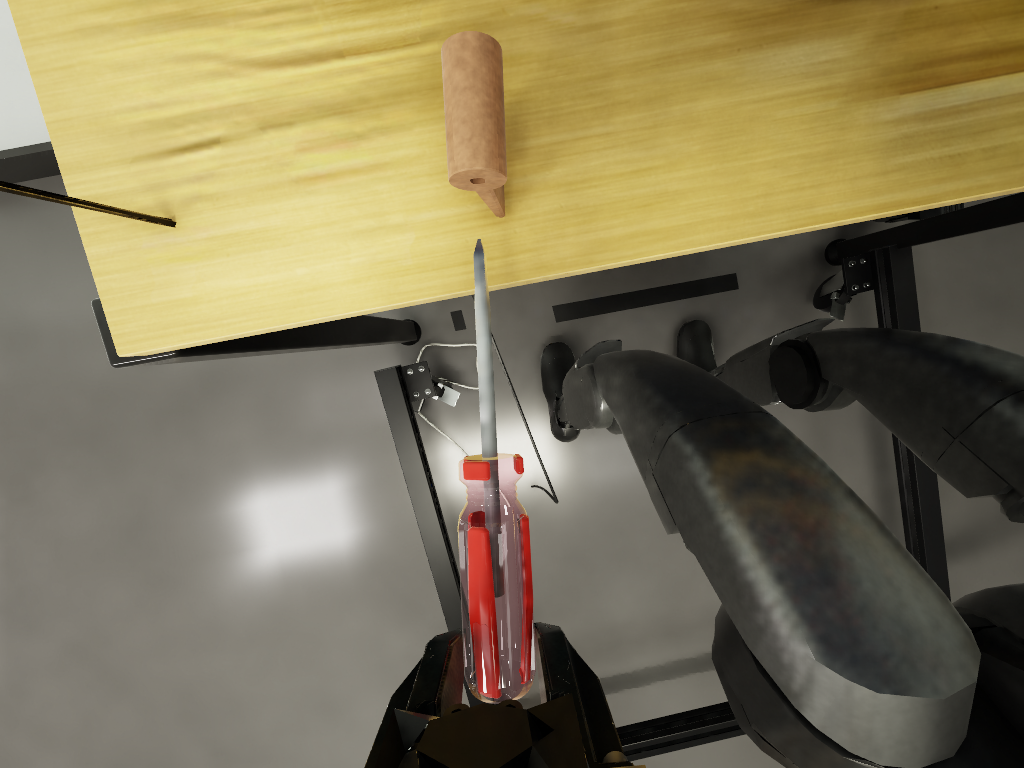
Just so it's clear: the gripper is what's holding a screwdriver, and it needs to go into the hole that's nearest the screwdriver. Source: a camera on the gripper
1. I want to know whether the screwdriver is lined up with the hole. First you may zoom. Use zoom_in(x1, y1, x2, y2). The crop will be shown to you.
zoom_in(400, 140, 600, 340)
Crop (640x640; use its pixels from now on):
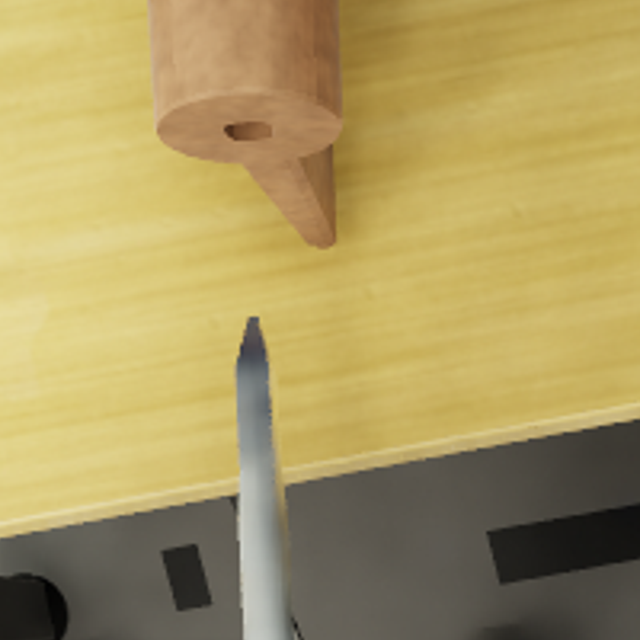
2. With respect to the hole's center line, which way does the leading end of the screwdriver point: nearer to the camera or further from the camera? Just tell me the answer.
further
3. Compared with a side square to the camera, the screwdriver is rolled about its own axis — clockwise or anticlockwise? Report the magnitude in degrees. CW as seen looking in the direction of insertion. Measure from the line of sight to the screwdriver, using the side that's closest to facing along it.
Can't tell exactly from this view: somewhere between 3.0 degrees anticlockwise and 38.0 degrees anticlockwise. A closer look or another angle would help.
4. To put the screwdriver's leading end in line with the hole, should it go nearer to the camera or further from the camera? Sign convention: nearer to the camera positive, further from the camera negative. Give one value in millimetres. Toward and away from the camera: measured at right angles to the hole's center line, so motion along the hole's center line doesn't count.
0
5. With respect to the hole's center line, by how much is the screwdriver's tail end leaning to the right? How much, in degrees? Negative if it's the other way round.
0.1
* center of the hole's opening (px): (249, 131)
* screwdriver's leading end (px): (253, 318)
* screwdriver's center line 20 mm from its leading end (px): (261, 488)
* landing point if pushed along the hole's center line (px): (244, 131)
